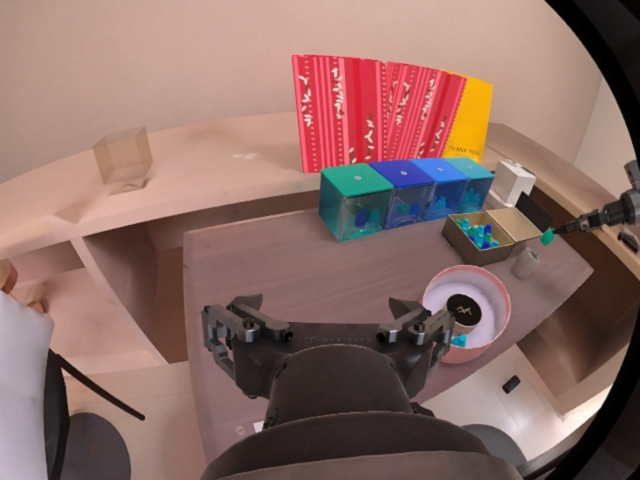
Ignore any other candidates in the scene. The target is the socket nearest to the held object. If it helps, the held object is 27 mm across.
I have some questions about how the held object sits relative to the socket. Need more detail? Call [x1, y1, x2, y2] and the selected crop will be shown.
[490, 200, 590, 300]
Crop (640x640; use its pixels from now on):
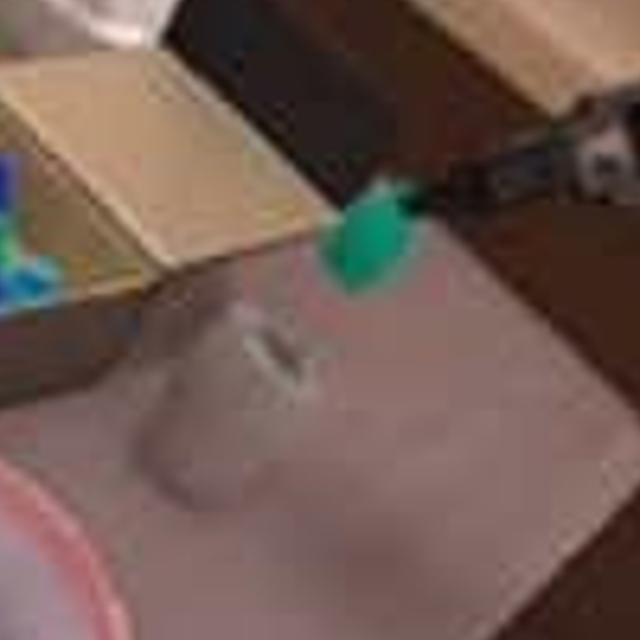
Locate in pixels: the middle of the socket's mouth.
[278, 351]
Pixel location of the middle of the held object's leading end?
[338, 271]
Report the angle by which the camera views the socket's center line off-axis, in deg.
75°
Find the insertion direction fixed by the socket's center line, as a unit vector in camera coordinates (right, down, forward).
[-0.34, 0.68, 0.65]
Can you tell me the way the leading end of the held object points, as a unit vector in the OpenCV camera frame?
[-0.36, 0.65, 0.67]
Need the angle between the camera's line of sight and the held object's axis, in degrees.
78°
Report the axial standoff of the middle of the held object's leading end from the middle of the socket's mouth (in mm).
36.8 mm
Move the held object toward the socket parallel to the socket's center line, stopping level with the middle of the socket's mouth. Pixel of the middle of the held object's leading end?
[271, 340]
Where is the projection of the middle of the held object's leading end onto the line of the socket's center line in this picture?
[345, 281]
